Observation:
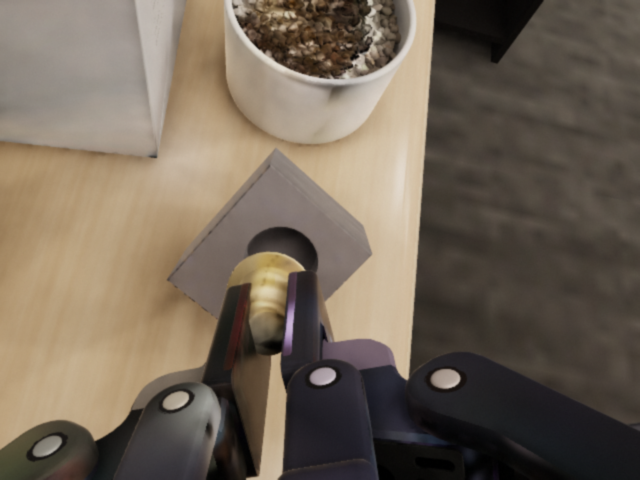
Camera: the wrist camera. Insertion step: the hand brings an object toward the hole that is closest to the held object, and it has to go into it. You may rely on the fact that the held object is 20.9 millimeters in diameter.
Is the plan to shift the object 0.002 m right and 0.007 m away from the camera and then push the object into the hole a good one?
Yes. It's already straight, so go ahead.
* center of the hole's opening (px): (280, 262)
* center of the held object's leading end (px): (269, 292)
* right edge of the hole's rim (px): (317, 267)
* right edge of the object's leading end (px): (312, 298)
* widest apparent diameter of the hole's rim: 75 px
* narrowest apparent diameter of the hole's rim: 70 px
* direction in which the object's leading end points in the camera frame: [-0.02, -0.29, 0.96]
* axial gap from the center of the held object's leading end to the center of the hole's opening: 0.040 m
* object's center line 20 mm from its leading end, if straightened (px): (263, 329)
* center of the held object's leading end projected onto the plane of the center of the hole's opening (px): (278, 241)
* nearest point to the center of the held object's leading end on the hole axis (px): (273, 318)
